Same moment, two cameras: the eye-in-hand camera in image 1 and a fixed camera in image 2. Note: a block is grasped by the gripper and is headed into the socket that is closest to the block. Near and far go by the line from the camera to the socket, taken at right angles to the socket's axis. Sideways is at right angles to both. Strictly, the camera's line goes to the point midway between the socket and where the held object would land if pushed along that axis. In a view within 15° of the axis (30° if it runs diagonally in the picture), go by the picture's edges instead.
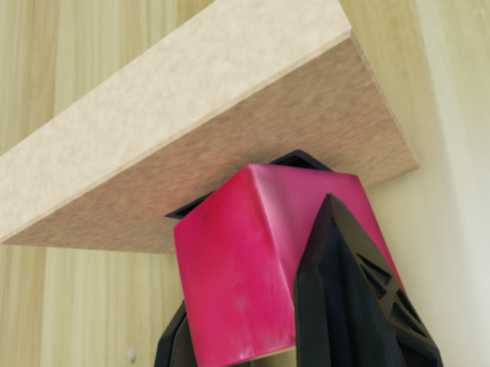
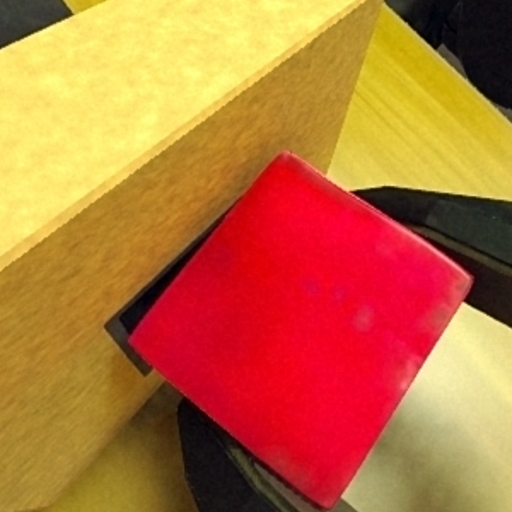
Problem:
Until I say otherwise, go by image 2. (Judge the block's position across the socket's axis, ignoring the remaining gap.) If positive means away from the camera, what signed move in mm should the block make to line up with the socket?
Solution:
+8.1 mm
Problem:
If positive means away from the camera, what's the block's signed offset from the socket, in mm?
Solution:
-8.1 mm
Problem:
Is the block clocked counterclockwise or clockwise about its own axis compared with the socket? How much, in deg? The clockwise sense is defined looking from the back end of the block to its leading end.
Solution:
22° counterclockwise
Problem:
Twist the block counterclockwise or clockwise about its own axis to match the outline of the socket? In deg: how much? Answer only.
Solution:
22° clockwise
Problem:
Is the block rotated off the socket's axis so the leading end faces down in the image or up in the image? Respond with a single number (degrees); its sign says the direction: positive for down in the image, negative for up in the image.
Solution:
0
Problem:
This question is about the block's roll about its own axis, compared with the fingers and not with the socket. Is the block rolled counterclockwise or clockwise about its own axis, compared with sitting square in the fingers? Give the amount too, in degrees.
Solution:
7° counterclockwise
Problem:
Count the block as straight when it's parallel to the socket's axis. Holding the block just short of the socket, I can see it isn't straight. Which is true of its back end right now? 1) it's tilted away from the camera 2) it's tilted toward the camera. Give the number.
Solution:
2
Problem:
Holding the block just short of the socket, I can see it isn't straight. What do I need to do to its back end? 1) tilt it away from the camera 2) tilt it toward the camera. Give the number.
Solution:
1
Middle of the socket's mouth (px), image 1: (264, 198)
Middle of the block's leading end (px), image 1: (264, 200)
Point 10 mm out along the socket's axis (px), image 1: (274, 227)
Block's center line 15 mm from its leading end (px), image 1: (278, 250)
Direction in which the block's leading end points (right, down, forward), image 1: [-0.24, -0.88, 0.40]
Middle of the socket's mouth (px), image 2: (216, 267)
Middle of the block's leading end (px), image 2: (243, 250)
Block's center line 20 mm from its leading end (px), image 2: (322, 309)
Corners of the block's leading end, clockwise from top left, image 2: (284, 142), (316, 195), (213, 330), (120, 342)
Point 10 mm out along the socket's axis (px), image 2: (252, 295)
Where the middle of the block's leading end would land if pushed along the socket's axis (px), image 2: (228, 238)
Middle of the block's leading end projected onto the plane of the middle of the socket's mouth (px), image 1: (260, 188)
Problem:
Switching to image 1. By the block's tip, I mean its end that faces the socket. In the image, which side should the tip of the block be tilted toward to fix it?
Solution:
Left
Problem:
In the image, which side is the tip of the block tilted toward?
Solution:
Right
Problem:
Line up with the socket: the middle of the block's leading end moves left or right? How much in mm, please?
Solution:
0.4 mm right
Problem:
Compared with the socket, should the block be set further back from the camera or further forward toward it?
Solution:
Further back
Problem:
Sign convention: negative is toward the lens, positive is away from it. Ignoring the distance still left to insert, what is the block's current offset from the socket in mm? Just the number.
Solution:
-10.0
